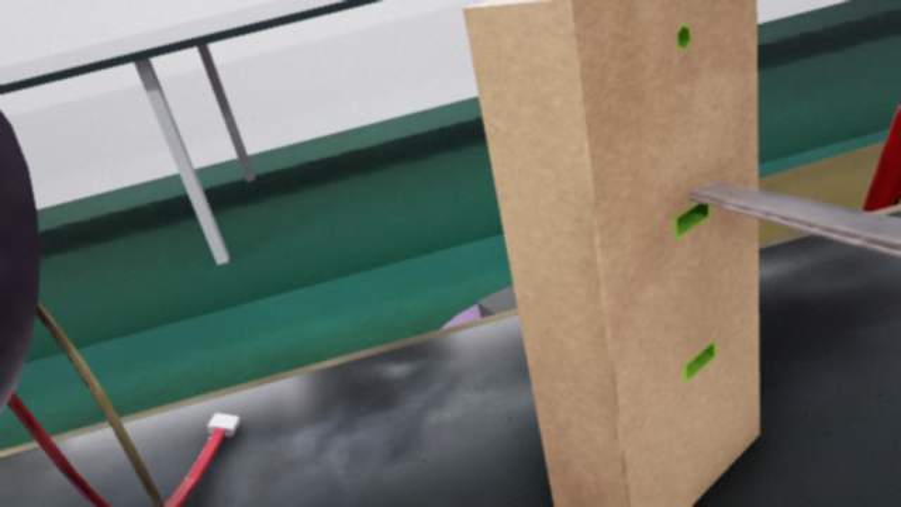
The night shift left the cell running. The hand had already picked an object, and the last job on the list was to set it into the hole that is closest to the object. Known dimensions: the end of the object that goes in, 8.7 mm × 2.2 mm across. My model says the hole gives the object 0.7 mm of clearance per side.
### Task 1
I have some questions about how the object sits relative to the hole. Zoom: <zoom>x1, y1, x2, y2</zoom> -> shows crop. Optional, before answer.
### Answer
<zoom>521, 0, 901, 380</zoom>
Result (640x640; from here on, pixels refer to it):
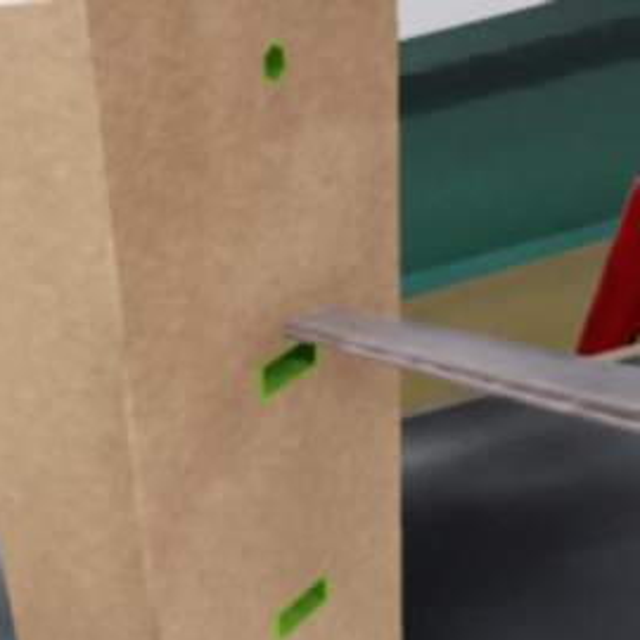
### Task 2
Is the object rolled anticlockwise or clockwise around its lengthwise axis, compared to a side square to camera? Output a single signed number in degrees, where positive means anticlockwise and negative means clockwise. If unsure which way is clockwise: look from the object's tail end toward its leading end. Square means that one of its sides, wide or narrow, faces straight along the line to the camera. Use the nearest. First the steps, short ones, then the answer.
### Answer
Across its leading end, its midline runs from [310, 330] to [311, 311]
Square to the camera, that would run from [308, 330] to [313, 311]
So it's rolled about 20° anticlockwise
Answer: 20
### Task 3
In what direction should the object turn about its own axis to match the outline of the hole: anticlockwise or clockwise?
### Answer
Anticlockwise
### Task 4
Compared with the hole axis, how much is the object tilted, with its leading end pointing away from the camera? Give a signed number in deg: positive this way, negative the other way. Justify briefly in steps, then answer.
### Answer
If it were straight, the object would be seen about 60° from end-on
It's seen about 50° from end-on
Its tail end leans 60 - 50 = 10° nearer to the camera, so its leading end points further from the camera
Answer: 10
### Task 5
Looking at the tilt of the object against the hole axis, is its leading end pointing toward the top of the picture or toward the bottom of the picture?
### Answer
Up
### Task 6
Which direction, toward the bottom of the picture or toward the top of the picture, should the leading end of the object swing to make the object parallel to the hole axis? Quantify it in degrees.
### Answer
Down, 4°
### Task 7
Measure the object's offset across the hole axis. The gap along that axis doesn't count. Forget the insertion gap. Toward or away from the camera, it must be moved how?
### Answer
Away from the camera
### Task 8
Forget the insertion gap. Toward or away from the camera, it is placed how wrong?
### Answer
Too much toward the camera
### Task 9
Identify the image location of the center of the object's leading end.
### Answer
[311, 321]
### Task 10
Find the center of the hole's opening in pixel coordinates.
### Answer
[289, 365]
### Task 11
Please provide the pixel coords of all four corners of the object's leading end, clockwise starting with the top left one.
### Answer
[282, 319], [339, 304], [338, 322], [281, 337]
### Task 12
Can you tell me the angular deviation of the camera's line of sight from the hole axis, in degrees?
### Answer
60°
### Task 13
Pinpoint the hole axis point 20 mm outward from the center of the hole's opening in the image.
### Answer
[468, 400]
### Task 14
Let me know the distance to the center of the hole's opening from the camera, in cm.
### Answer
13.6 cm
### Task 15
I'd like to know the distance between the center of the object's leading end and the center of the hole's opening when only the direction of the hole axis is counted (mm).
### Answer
4.3 mm
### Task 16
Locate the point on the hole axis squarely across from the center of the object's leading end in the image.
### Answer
[324, 372]
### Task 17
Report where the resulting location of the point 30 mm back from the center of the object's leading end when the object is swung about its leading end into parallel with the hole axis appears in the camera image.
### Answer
[624, 371]
